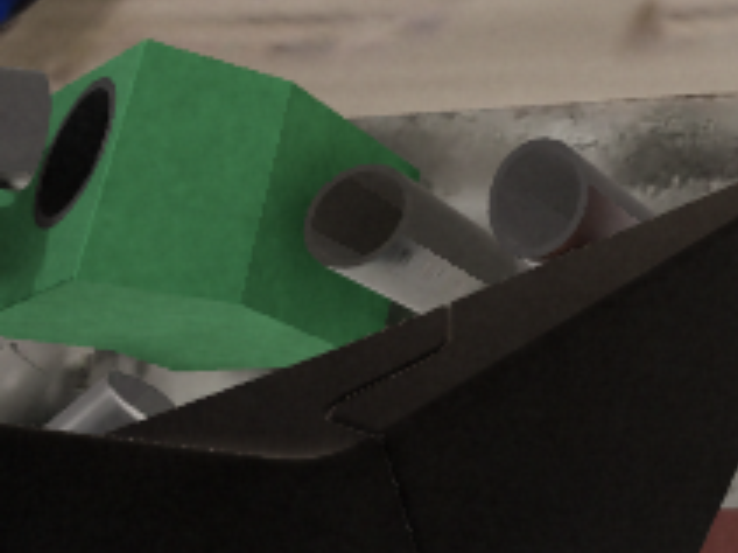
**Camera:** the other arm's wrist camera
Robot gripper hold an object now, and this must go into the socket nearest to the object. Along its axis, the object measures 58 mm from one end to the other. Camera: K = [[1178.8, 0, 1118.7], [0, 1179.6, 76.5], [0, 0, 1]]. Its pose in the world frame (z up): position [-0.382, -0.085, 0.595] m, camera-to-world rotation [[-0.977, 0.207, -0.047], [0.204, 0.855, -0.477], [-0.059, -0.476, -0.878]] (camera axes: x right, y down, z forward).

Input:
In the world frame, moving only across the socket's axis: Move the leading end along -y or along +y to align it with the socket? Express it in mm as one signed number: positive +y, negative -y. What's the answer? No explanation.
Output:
3
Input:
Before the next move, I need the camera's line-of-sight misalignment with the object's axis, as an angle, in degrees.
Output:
76.3 degrees
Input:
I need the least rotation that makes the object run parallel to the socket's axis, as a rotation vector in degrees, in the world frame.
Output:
[9, -6, -5]
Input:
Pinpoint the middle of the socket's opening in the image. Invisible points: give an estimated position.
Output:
(74, 151)
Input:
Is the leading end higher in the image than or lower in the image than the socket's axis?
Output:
Higher
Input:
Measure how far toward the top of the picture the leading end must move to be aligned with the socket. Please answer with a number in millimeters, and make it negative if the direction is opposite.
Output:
-3
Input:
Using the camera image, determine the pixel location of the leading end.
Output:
(30, 130)
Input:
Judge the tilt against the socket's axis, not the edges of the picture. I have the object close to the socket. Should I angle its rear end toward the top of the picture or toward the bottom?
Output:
Top
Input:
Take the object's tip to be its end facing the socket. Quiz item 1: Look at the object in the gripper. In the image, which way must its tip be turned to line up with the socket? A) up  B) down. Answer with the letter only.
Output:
B
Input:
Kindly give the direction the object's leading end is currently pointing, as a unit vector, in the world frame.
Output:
[-0.55, -0.17, -0.82]
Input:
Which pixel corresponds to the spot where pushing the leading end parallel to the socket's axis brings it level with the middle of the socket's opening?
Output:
(78, 141)
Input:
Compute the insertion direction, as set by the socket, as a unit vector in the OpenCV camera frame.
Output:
[0.52, 0.32, 0.79]
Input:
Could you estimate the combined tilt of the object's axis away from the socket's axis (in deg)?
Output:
11.2 degrees
